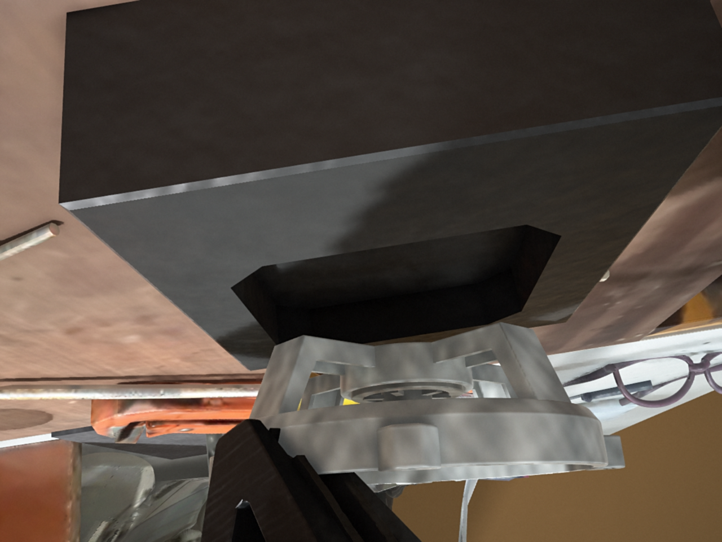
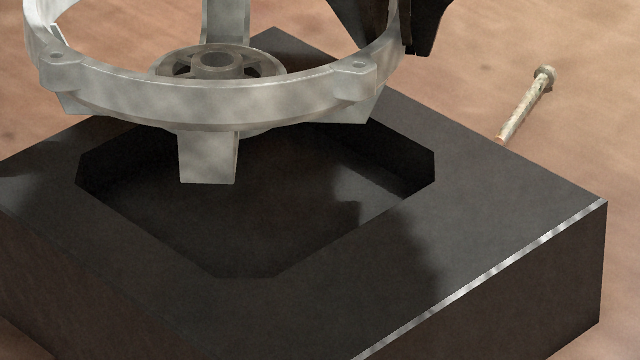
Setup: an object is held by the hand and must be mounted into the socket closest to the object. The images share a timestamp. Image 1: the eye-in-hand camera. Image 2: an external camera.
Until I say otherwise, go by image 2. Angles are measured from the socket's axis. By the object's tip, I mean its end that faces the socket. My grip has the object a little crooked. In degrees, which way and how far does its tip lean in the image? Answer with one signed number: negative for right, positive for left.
4°

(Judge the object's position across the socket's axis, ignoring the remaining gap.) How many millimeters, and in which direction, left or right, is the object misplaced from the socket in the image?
8.1 mm, left

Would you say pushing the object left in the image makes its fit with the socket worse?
Yes

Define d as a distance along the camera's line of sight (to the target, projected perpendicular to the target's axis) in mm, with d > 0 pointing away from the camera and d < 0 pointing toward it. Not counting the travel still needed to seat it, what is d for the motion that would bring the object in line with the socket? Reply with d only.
-10.4

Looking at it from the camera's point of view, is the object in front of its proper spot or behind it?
behind

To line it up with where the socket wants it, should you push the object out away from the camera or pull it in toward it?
Pull in

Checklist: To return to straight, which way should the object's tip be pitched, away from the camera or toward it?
The tip should be pitched 4° away from the camera.

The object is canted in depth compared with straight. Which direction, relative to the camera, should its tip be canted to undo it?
Away from the camera

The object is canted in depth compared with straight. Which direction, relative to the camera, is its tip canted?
Toward the camera
